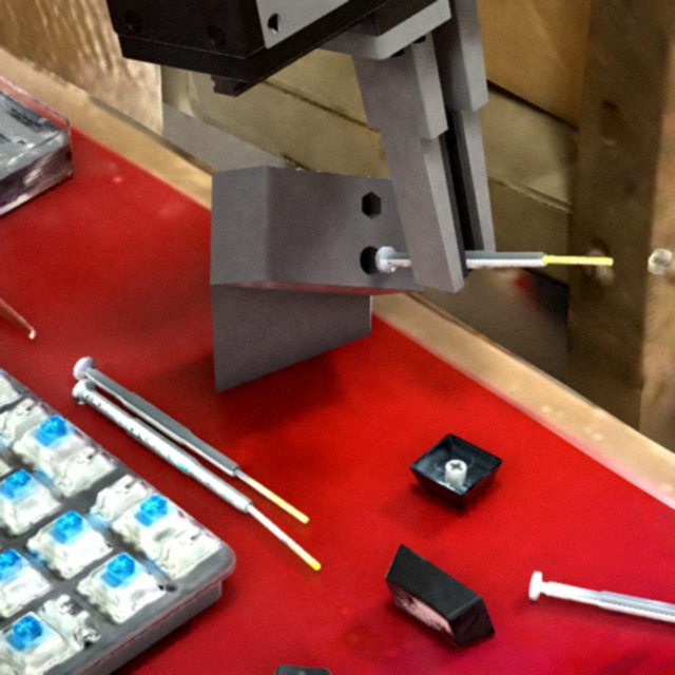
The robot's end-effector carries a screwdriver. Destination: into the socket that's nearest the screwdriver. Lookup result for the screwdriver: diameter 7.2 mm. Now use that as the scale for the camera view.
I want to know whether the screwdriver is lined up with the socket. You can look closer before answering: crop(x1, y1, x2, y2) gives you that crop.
crop(320, 200, 430, 310)
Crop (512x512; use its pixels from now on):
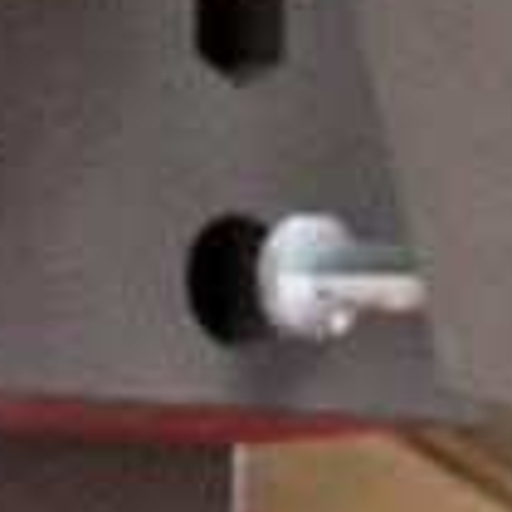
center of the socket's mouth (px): [237, 281]
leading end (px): [296, 278]
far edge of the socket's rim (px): [289, 276]
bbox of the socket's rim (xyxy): [185, 214, 289, 348]
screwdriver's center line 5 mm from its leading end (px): [357, 278]
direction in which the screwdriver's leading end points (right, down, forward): [-0.68, -0.02, 0.73]
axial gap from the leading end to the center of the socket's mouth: 0.3 mm
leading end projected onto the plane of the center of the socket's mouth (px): [293, 278]
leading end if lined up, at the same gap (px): [240, 280]
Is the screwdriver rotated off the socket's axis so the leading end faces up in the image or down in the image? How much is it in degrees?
4° up
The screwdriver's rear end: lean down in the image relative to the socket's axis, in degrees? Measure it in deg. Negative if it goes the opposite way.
4
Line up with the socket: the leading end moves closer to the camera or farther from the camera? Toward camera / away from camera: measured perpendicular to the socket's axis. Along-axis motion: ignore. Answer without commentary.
closer
